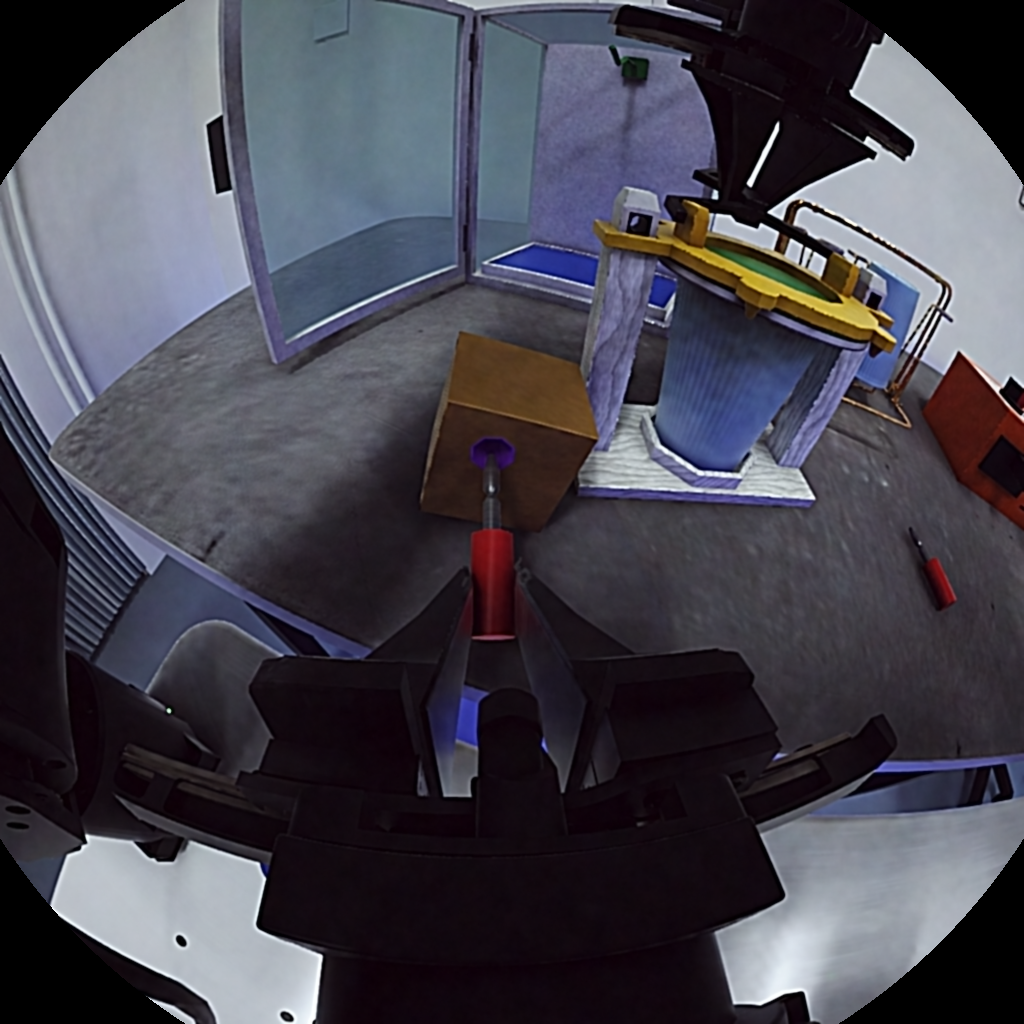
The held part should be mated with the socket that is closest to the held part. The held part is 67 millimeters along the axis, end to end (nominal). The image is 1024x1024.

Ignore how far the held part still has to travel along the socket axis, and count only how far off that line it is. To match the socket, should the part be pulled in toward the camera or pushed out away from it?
Pushed out

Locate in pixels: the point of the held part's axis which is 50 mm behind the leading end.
[492, 586]

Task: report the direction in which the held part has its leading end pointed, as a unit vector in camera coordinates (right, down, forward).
[-0.03, -0.92, 0.39]

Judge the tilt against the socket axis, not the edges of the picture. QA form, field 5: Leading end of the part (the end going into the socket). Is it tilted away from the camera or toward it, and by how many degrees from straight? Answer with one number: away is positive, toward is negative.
-16°

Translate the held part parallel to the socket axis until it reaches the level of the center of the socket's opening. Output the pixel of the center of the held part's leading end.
[491, 450]

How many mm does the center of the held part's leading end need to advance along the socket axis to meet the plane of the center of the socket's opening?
2 mm

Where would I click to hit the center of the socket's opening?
[492, 454]

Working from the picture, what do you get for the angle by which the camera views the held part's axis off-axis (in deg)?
59°

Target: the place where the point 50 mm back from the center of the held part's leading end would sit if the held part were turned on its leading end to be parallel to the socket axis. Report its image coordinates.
[489, 569]

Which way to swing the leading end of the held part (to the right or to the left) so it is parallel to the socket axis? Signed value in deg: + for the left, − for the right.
-1

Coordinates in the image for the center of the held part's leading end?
[491, 455]

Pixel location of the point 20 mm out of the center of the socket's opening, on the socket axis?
[491, 493]
